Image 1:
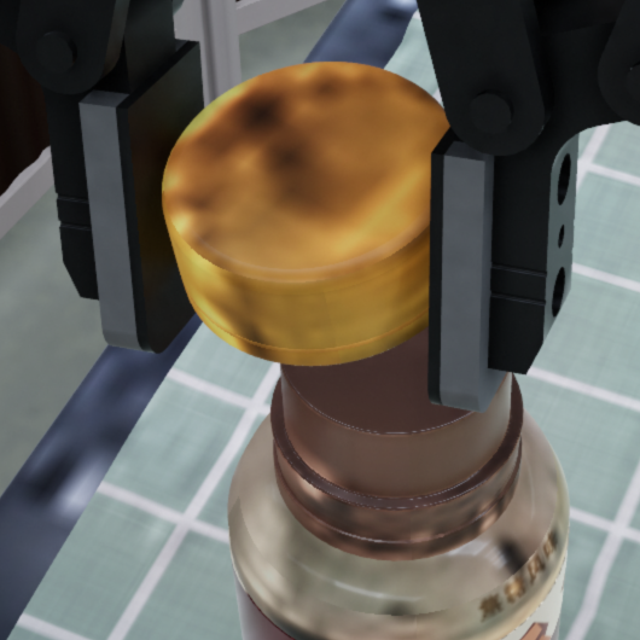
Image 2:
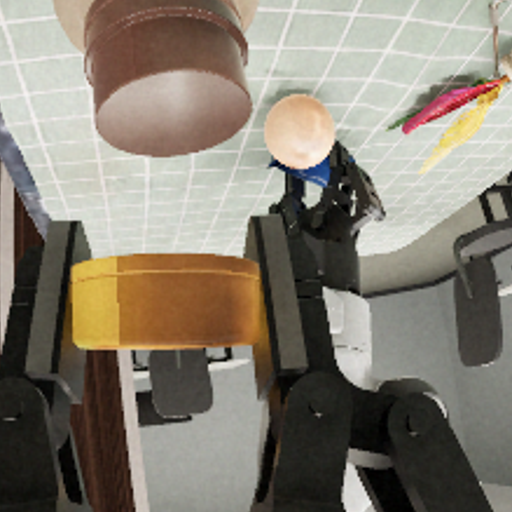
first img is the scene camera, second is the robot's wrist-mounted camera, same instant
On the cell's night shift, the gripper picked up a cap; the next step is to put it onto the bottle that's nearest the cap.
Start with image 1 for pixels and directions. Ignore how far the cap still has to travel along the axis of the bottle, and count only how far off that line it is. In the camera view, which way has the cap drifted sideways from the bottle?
To the left
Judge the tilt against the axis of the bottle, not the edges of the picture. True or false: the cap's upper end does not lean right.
true
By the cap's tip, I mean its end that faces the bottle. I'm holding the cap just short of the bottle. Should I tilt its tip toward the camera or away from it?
Toward the camera.
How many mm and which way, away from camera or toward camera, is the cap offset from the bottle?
9 mm toward the camera.
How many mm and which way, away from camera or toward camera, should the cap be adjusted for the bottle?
9 mm away from the camera.
